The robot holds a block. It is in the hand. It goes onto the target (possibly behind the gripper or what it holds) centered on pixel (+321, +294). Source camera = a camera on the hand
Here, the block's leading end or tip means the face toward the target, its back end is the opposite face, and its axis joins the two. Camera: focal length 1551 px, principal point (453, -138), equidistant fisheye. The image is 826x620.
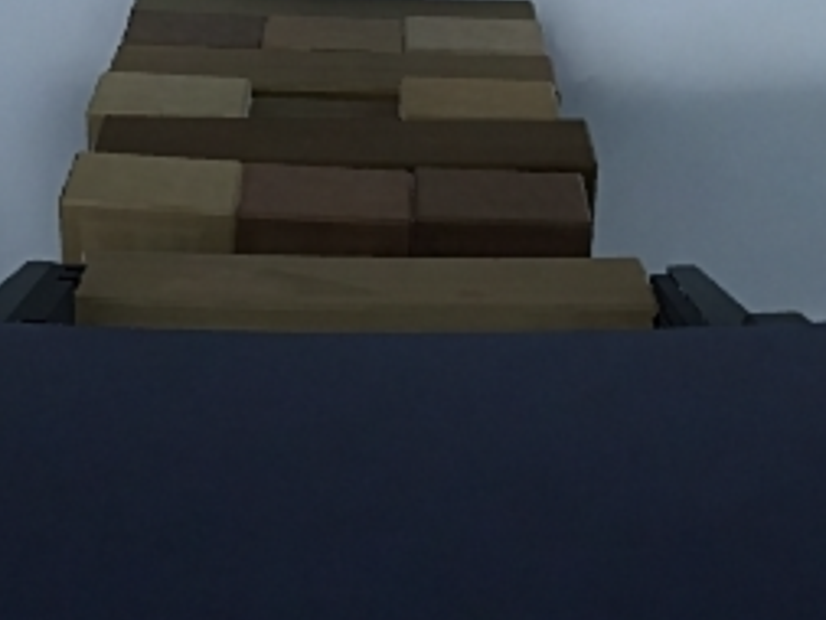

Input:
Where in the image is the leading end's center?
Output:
(361, 335)
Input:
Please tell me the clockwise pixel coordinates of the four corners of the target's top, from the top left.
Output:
(230, 213), (415, 220), (407, 369), (233, 363)
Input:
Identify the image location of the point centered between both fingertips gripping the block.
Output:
(361, 334)
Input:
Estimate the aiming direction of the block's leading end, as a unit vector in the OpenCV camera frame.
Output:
[-0.05, -0.20, 0.98]
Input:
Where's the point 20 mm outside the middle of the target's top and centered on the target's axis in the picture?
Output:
(315, 392)
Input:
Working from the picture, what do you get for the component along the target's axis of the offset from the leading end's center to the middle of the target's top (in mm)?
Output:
7.7
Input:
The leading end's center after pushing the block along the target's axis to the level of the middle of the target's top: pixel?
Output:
(362, 300)
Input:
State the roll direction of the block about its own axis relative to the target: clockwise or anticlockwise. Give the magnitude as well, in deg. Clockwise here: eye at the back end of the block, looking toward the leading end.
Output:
1 deg anticlockwise
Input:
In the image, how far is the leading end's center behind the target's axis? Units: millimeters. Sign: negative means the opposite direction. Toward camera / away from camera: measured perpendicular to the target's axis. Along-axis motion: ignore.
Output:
0.6
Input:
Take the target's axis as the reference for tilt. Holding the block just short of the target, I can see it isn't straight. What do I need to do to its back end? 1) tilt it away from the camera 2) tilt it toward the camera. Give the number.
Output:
1
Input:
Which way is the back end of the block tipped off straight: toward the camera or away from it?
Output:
The back end is tipped toward the camera.
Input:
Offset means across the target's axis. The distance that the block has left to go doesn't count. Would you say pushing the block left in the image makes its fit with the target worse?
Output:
No
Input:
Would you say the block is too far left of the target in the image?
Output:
No
